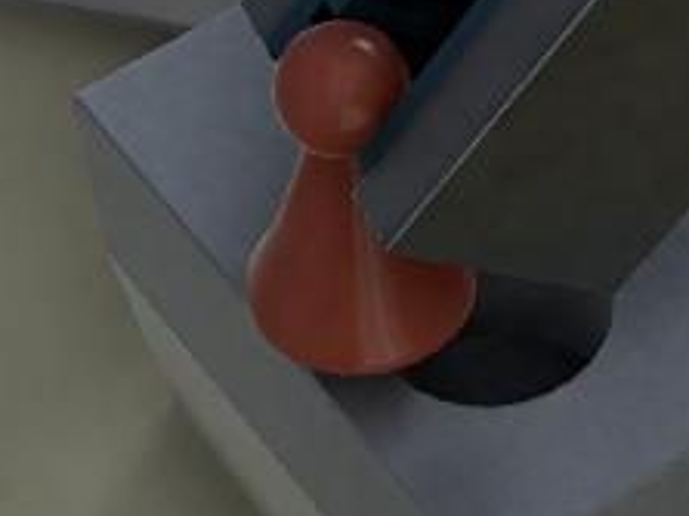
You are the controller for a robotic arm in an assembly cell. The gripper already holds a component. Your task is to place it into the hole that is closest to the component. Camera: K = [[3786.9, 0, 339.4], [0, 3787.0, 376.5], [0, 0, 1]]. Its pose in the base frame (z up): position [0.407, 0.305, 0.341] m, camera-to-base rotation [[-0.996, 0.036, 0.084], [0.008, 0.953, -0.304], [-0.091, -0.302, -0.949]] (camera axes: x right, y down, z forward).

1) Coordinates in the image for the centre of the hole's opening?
(490, 306)

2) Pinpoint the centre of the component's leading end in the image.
(362, 295)

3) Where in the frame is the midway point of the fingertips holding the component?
(435, 140)

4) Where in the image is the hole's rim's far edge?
(477, 210)

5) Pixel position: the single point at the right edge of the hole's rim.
(613, 291)

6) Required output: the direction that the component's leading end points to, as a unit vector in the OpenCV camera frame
[0.07, 0.66, 0.75]

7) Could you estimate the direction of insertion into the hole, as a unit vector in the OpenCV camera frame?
[0.09, 0.59, 0.80]

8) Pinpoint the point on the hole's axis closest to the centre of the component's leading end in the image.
(486, 269)

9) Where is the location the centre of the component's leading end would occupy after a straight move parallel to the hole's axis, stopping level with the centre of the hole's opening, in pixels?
(367, 331)

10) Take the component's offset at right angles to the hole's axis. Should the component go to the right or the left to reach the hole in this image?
The right

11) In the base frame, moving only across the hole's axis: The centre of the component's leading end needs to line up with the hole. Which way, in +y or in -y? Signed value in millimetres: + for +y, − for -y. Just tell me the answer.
-1.8

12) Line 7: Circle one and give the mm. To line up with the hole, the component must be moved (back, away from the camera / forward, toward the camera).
Back, away from the camera, 1.0 mm

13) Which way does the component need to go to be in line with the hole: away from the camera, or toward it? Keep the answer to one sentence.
It needs to go away from the camera.

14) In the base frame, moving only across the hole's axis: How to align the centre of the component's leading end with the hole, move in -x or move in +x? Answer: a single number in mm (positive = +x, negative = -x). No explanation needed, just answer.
-9.3

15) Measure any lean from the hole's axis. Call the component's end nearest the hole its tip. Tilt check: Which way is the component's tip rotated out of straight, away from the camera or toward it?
The tip is rotated 4.8° toward the camera.

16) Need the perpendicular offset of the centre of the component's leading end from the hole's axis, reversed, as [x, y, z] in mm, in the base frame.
[-9.3, -1.8, -0.6]

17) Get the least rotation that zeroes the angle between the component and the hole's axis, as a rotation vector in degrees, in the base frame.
[-5, 1, 0]

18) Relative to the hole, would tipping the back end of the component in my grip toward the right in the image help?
No

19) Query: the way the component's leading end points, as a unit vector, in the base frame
[0.01, 0.40, -0.92]
